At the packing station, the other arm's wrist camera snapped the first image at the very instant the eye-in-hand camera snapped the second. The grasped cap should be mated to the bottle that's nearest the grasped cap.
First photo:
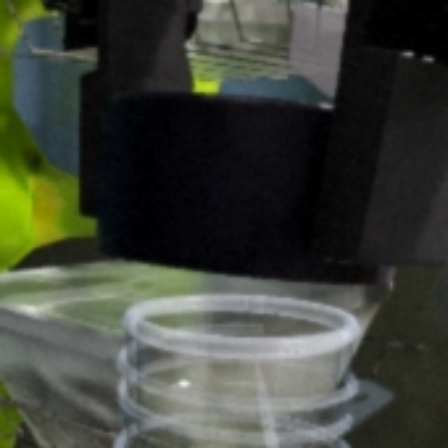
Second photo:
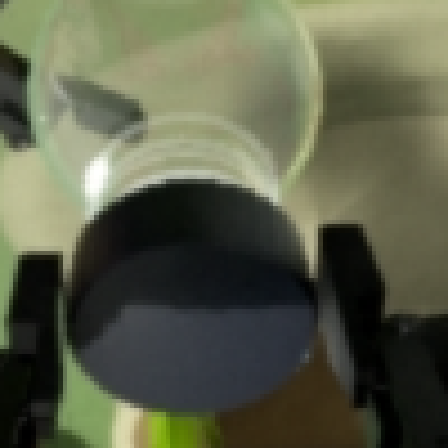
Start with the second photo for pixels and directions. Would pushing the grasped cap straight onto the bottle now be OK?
No. Tilt the grasped cap's tail end 5° to the near side, pivoting on its leading end. Then slide it straight on.
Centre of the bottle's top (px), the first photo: [240, 313]
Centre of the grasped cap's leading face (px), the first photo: [242, 263]
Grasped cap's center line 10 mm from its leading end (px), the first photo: [252, 183]
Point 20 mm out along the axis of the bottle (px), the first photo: [248, 153]
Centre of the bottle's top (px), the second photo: [188, 251]
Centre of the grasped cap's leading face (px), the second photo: [188, 270]
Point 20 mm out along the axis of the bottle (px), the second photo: [194, 314]
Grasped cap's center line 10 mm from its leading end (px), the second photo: [191, 306]
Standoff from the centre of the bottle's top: 6.6 mm
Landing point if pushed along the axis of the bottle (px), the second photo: [186, 250]
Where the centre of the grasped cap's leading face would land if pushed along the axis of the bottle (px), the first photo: [240, 313]
